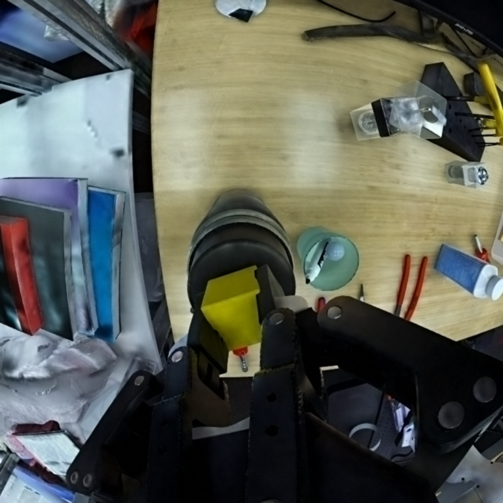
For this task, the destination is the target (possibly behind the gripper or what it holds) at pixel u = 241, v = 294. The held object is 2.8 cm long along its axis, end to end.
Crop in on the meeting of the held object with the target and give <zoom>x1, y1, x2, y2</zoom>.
<zoom>140, 200, 330, 390</zoom>
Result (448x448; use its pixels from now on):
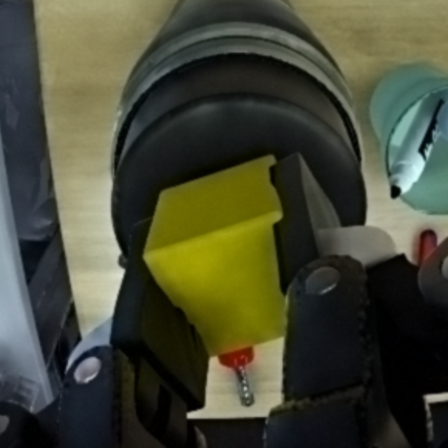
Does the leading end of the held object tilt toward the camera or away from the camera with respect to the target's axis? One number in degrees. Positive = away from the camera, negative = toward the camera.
0
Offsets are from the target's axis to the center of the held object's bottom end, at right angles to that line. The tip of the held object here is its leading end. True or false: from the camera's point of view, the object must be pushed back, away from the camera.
True
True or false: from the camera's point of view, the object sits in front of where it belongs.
True
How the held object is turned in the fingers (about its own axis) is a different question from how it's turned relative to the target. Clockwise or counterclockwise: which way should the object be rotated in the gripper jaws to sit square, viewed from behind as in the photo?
Counterclockwise
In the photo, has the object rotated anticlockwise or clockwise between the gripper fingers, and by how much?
It has rotated 6° clockwise between the fingers.
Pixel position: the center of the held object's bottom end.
[237, 222]
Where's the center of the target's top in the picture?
[239, 222]
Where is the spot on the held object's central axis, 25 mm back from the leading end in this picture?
[239, 283]
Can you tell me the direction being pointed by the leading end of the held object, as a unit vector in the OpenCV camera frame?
[-0.05, -0.32, 0.95]
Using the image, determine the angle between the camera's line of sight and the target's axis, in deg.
28°
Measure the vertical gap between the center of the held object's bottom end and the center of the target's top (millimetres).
9.9 mm
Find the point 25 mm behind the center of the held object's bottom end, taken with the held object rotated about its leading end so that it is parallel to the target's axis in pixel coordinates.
[239, 284]
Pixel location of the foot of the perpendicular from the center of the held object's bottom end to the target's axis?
[239, 242]
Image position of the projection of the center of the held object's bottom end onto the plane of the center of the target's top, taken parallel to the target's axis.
[237, 202]
